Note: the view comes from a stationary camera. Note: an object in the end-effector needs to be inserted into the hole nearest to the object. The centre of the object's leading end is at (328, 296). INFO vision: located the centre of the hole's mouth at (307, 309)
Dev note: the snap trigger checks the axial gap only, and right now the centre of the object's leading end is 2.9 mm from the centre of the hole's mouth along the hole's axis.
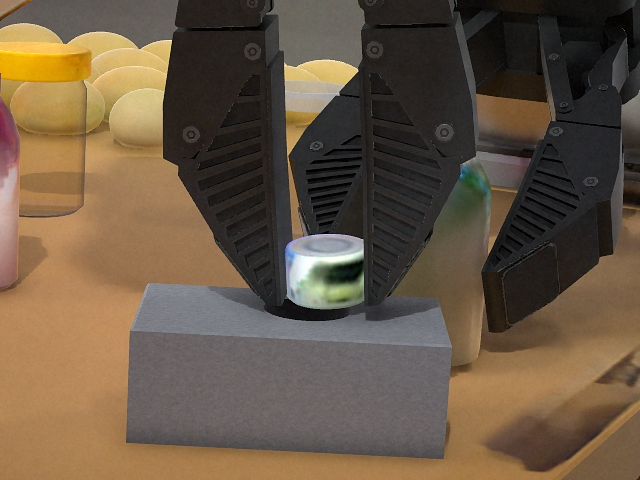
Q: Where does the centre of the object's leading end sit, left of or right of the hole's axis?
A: right
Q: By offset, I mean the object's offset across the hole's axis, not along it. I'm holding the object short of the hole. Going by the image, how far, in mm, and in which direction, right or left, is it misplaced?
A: 6 mm, right
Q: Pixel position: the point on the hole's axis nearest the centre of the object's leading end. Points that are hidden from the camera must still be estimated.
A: (307, 299)
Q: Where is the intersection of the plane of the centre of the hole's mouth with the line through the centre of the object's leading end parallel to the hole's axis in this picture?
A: (327, 307)
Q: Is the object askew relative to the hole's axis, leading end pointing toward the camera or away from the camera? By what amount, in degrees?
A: away, 4°
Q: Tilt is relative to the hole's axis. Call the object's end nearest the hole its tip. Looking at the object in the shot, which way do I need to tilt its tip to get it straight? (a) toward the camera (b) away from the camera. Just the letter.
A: a
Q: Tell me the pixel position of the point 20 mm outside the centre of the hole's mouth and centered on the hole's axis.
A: (311, 238)
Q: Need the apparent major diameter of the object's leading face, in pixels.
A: 84 px
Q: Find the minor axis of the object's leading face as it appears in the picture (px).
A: 27 px
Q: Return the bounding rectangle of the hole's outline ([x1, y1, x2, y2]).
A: [263, 298, 350, 321]
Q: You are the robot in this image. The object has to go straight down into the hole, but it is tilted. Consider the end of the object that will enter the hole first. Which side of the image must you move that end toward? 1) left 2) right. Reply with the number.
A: 1
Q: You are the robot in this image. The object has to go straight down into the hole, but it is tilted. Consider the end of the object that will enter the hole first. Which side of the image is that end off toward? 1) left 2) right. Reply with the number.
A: 2
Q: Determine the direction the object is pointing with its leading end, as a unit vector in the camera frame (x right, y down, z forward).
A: [0.02, 0.96, 0.29]
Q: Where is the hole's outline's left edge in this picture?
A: (263, 306)
